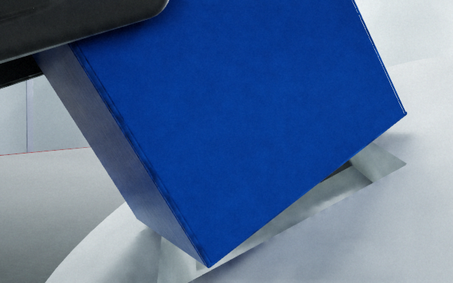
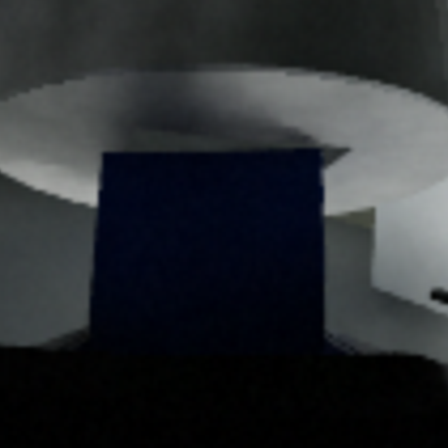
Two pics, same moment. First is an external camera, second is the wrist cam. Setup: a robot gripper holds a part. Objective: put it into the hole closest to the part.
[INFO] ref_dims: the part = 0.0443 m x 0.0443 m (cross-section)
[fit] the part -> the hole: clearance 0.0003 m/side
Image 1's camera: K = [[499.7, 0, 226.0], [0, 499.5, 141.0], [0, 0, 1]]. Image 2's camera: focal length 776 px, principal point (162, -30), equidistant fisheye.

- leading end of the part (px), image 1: (255, 173)
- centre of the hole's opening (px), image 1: (259, 187)
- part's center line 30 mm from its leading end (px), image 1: (180, 39)
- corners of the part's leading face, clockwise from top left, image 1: (136, 219), (281, 118), (409, 113), (209, 269)
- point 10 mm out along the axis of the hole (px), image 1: (235, 145)
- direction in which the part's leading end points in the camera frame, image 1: [0.48, 0.85, 0.23]
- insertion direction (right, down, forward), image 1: [0.47, 0.85, 0.24]
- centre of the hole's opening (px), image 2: (220, 168)
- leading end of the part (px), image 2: (222, 180)
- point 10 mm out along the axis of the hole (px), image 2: (218, 211)
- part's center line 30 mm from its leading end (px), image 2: (219, 312)
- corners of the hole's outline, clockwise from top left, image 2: (136, 125), (354, 147), (282, 199), (107, 182)
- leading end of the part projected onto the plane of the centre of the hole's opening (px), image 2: (223, 169)
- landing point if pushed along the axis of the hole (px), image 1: (261, 184)
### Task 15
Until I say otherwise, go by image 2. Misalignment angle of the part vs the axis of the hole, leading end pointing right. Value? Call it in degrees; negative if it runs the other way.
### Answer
-1
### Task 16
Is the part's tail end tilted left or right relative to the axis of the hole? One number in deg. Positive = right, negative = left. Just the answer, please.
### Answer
1
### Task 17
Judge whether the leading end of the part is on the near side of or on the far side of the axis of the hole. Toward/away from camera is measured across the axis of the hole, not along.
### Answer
far side
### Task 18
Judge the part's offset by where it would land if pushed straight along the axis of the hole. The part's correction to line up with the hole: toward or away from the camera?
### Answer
Toward
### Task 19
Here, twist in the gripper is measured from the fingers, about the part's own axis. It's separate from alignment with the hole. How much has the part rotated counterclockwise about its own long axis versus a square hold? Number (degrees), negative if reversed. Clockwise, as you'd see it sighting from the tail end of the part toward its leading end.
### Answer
8
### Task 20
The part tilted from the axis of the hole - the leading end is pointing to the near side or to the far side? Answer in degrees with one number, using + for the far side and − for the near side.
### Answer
0
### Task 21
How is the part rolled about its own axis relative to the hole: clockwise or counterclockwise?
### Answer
counterclockwise
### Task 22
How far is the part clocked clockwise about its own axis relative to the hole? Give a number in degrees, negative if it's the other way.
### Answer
-22
